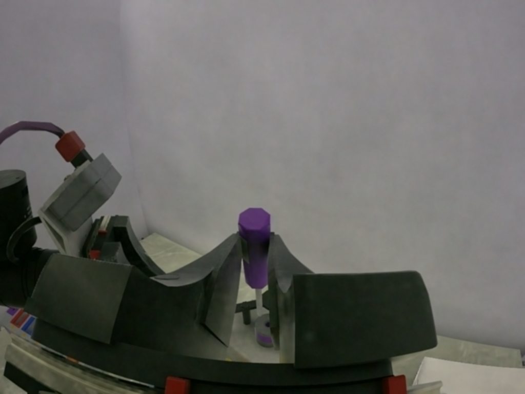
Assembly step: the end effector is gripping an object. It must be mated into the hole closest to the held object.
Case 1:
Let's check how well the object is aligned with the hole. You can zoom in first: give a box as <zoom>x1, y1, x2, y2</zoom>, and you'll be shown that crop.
<zoom>190, 260, 290, 360</zoom>
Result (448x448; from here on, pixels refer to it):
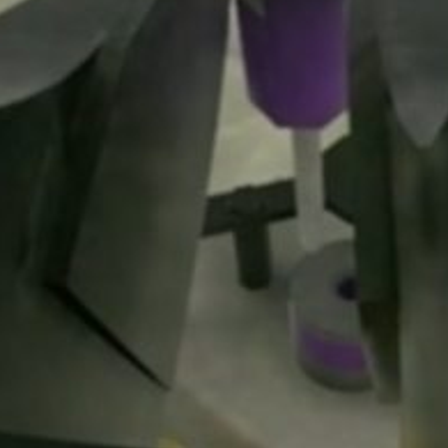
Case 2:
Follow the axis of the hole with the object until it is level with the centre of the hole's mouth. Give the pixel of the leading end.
(314, 289)
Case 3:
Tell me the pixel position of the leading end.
(312, 246)
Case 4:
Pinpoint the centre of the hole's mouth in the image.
(352, 285)
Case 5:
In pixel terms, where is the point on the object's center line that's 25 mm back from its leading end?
(309, 199)
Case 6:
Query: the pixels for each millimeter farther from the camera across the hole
3.5
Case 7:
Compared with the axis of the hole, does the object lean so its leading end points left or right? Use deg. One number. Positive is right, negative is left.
0
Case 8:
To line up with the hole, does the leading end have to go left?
No
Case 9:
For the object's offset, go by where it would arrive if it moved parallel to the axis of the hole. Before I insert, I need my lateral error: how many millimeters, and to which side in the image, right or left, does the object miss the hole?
8.2 mm, left
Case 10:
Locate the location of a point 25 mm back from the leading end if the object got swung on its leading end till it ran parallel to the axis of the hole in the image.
(308, 167)
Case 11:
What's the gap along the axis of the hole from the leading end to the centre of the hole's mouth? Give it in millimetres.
15.2 mm
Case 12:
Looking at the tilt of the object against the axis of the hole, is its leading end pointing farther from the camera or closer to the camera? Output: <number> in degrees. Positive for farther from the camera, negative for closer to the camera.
+18
